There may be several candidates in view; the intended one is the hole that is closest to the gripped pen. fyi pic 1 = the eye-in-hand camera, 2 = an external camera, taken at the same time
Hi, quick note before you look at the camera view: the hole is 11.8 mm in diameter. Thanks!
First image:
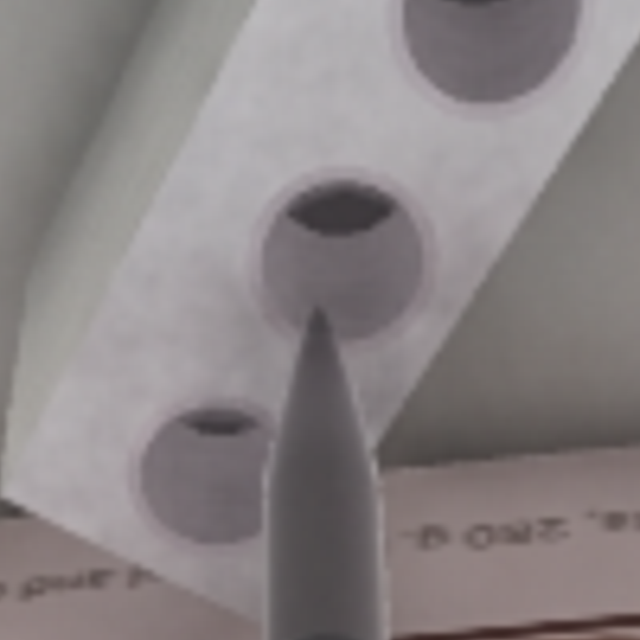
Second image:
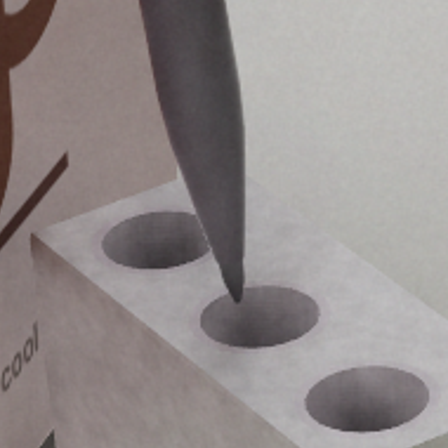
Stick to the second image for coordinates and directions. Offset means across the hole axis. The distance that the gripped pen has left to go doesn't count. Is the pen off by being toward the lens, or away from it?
Away from the lens, 3.3 mm.

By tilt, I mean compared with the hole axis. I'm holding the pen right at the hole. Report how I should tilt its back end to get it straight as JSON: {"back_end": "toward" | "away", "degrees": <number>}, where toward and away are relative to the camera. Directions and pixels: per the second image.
{"back_end": "toward", "degrees": 2}

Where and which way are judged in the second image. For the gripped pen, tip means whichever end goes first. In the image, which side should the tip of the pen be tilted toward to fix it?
Left

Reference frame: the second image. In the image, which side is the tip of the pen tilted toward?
Right

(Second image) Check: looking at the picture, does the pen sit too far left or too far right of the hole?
Too far left

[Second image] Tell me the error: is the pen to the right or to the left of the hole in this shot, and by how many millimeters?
To the left, 2.0 millimeters
